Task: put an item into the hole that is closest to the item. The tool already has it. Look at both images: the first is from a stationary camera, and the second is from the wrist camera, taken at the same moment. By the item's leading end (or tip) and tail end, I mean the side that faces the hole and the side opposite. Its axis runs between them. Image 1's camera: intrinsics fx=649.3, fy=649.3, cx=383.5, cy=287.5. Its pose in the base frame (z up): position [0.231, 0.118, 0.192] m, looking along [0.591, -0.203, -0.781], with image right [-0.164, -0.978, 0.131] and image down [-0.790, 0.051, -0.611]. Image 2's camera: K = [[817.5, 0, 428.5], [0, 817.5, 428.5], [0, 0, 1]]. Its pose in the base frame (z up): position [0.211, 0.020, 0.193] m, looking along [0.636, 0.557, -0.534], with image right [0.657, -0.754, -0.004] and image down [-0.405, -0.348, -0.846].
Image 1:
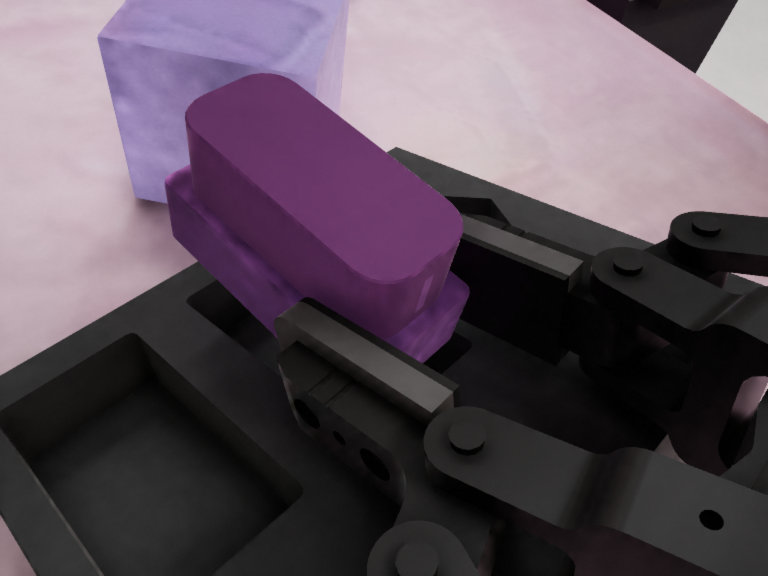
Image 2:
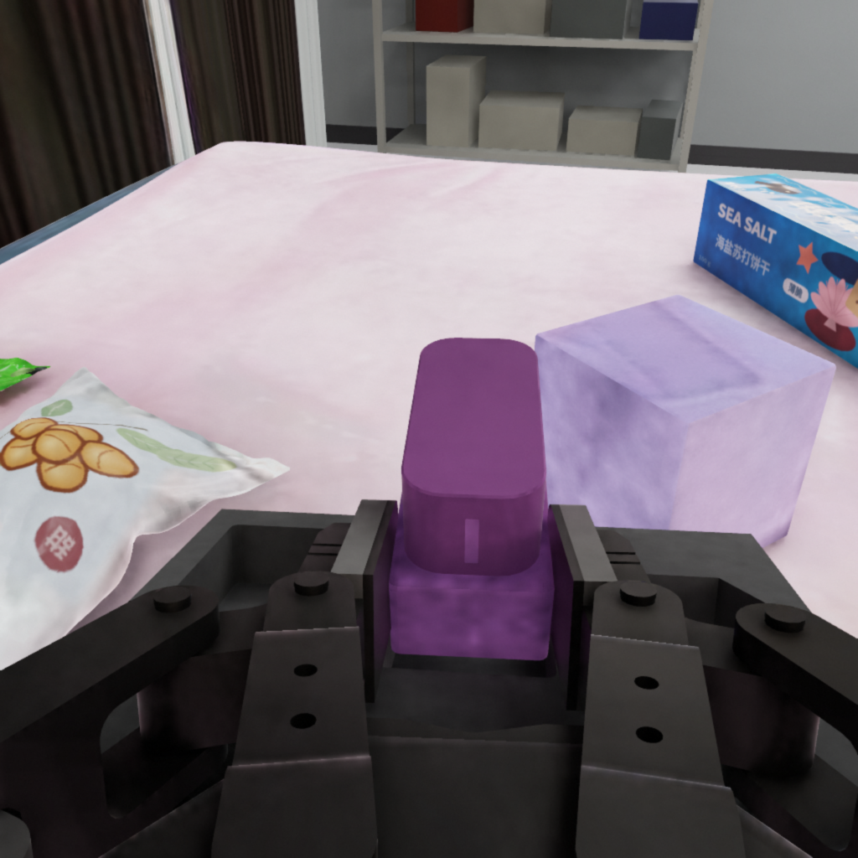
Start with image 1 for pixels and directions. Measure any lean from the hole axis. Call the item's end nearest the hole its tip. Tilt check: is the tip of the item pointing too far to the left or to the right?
left
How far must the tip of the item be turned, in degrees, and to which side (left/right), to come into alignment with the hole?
11 degrees, right
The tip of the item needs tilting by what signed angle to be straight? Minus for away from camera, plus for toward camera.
+17°
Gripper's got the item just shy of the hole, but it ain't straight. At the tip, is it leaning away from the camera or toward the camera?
Away
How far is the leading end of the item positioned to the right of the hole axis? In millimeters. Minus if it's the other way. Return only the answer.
0
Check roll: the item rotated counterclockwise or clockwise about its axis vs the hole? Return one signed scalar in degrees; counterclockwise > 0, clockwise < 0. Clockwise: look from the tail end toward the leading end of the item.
1
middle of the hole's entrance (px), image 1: (318,320)
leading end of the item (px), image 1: (309,284)
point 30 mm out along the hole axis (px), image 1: (295,215)
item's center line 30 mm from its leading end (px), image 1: (318,191)
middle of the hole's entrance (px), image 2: (471,592)
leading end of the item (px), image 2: (473,545)
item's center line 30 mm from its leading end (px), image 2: (475,433)
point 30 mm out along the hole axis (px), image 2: (475,463)
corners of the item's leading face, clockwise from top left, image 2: (417,459), (536,463), (548,661), (389,654)
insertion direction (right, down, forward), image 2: [-0.01, 0.97, 0.25]
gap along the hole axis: 11 mm
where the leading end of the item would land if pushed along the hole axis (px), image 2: (471,590)
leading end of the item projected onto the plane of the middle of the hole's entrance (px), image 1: (317,319)
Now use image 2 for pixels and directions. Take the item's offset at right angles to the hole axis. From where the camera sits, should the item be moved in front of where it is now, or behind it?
in front
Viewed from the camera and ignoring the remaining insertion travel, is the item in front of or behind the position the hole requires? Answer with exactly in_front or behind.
behind
